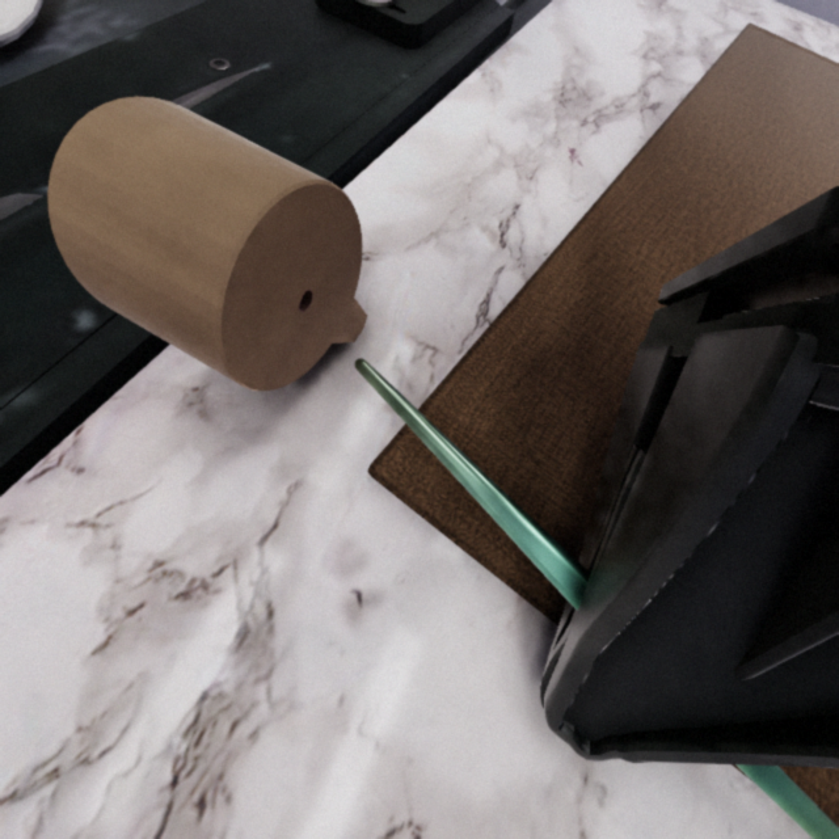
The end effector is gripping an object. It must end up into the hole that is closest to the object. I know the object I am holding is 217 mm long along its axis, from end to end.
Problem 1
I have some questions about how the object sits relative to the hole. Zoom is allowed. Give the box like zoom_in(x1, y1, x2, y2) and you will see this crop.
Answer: zoom_in(210, 240, 460, 490)
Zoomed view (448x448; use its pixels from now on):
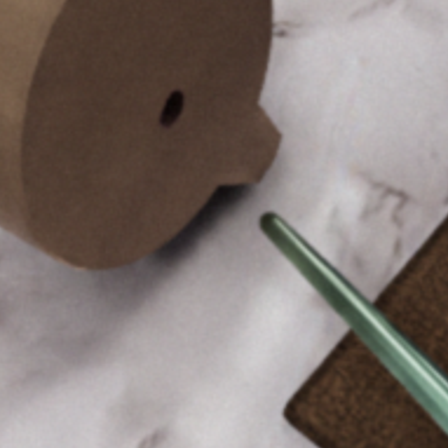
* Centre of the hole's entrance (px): [172, 109]
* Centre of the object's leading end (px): [262, 215]
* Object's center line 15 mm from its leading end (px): [343, 295]
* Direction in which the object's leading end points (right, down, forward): [-0.70, -0.70, 0.13]
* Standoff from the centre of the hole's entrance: 15.2 mm
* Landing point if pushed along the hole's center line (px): [165, 161]
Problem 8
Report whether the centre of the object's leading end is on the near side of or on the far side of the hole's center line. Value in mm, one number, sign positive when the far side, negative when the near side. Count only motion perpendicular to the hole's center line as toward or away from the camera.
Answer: 3.8
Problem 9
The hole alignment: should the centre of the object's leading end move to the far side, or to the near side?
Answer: Near side
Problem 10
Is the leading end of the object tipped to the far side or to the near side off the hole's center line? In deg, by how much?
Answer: 5° to the far side
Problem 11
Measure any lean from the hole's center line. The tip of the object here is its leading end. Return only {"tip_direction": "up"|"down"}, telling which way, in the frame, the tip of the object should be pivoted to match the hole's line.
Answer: {"tip_direction": "down"}
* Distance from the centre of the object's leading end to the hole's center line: 7.3 mm
